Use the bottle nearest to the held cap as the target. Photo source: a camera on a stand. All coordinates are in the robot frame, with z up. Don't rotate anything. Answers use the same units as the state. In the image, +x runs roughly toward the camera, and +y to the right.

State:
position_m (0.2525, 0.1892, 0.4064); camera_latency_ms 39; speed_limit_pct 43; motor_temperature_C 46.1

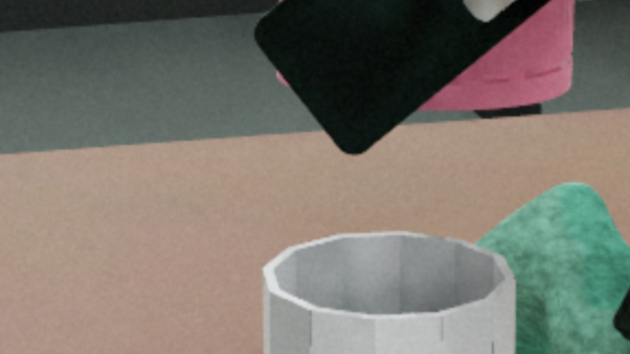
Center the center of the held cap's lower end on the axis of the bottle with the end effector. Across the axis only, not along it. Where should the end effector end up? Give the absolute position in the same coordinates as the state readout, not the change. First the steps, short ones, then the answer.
Now at (0.2525, 0.1892, 0.4064)
Move by (0.0086, -0.0041, 0.0000)
x: 0.2525 + 0.0086 = 0.2611
y: 0.1892 - 0.0041 = 0.1851
z: 0.4064 + 0.0000 = 0.4064
Final answer: (0.2611, 0.1851, 0.4064)

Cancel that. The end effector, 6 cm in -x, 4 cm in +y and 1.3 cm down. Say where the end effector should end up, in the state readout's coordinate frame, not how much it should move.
(0.1925, 0.2292, 0.3934)
